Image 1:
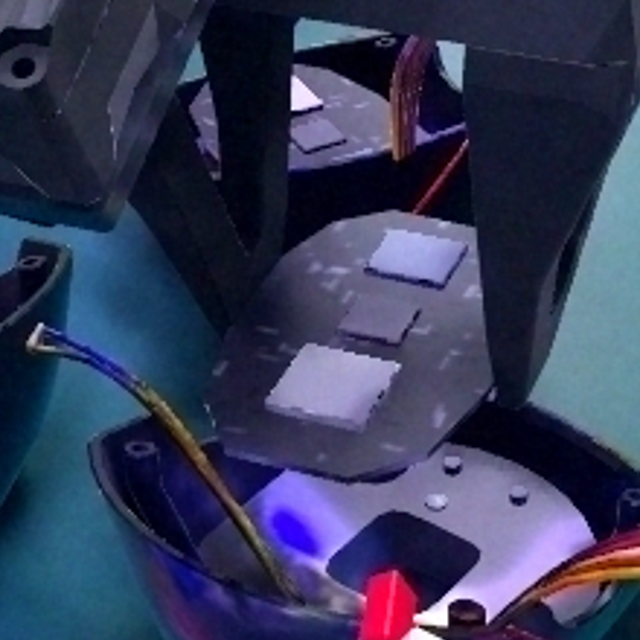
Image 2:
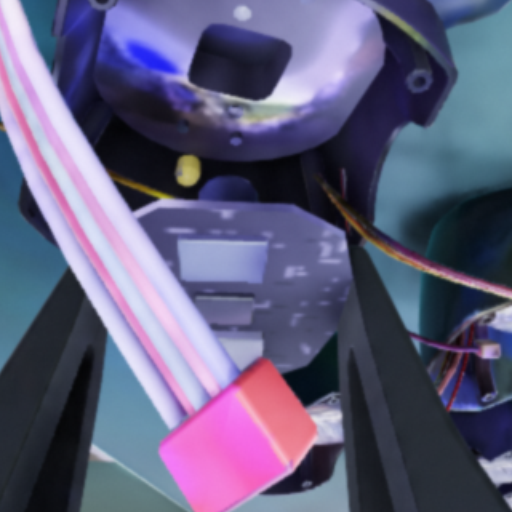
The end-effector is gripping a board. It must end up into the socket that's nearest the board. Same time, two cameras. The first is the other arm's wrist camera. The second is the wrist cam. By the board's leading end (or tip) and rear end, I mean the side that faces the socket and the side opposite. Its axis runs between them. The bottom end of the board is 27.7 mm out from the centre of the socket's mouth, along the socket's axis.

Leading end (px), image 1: [374, 463]
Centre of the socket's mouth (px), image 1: [403, 561]
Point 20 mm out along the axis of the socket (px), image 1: [401, 468]
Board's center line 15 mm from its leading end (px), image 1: [373, 387]
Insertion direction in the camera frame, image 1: [0.01, 0.80, 0.60]
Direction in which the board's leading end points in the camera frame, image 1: [0.00, 0.79, 0.61]
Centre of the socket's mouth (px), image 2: [238, 64]
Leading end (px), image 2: [228, 189]
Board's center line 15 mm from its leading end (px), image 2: [225, 258]
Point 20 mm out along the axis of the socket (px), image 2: [235, 132]
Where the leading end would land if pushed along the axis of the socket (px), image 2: [234, 91]
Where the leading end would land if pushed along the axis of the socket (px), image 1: [379, 595]
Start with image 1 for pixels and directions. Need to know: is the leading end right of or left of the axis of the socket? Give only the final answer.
Left
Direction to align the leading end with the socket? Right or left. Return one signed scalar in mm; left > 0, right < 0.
-4.1
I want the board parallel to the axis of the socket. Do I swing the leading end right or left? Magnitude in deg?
1° right
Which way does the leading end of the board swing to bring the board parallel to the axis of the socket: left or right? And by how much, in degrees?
1° right
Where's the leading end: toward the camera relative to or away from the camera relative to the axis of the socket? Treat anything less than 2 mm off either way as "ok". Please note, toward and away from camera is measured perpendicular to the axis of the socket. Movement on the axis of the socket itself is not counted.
Toward
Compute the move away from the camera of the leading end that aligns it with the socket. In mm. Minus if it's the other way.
+8.0
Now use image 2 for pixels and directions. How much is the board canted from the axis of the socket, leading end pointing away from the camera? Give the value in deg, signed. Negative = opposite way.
0
